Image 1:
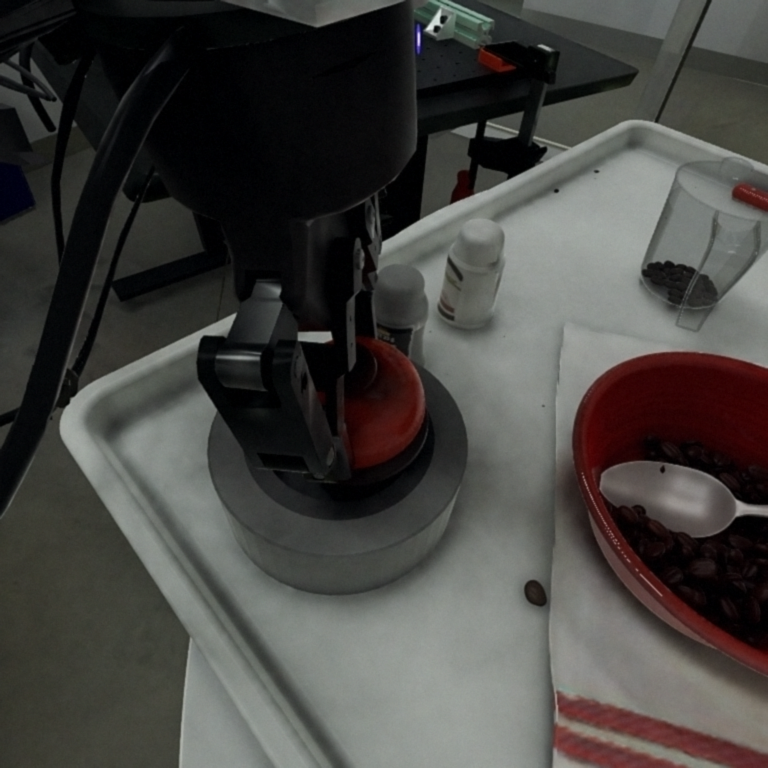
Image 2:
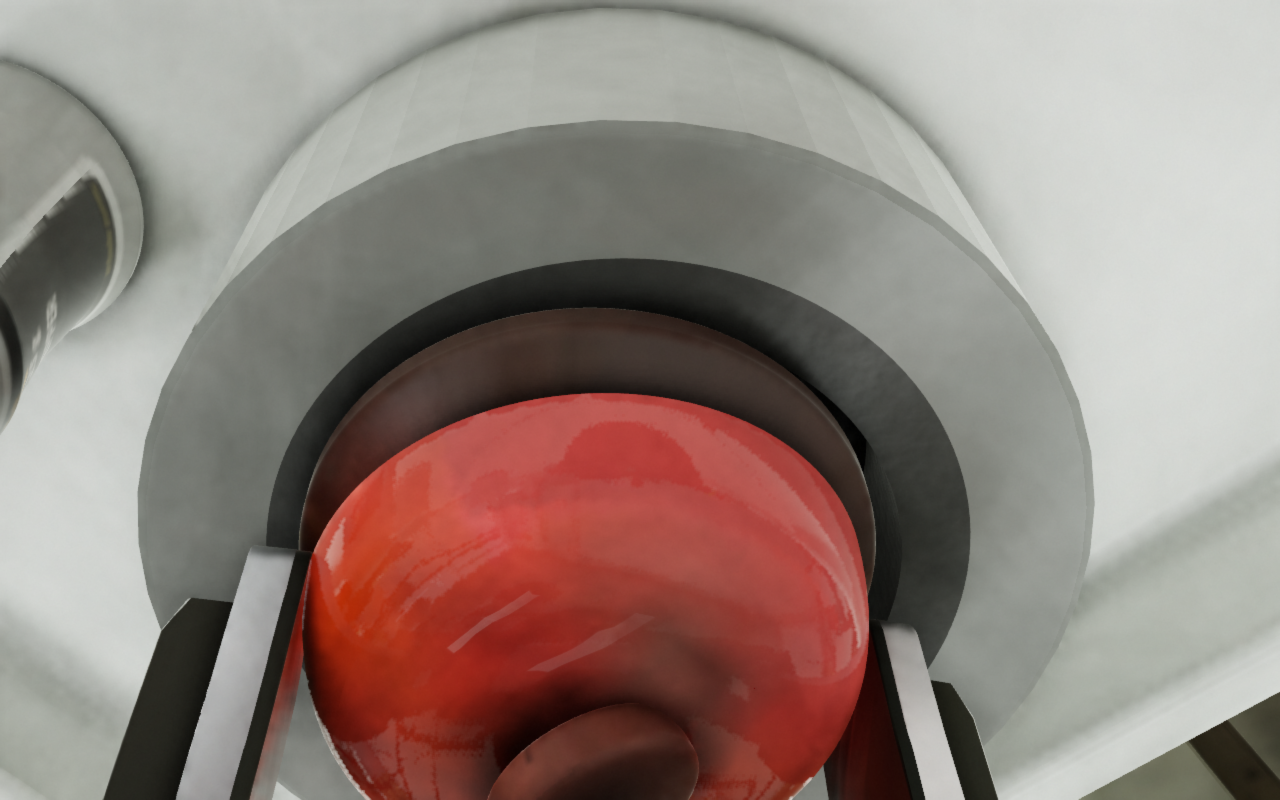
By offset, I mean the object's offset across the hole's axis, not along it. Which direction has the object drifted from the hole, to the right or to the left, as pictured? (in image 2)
It has drifted to the left.
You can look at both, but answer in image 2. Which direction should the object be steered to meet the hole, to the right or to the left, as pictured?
It should be steered to the right.
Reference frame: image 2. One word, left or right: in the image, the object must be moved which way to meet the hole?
right
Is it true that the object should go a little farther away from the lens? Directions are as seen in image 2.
Yes
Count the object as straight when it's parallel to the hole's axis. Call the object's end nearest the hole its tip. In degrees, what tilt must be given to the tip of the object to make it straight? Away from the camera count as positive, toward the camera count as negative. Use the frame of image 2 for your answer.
+2°
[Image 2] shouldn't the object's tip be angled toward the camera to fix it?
no
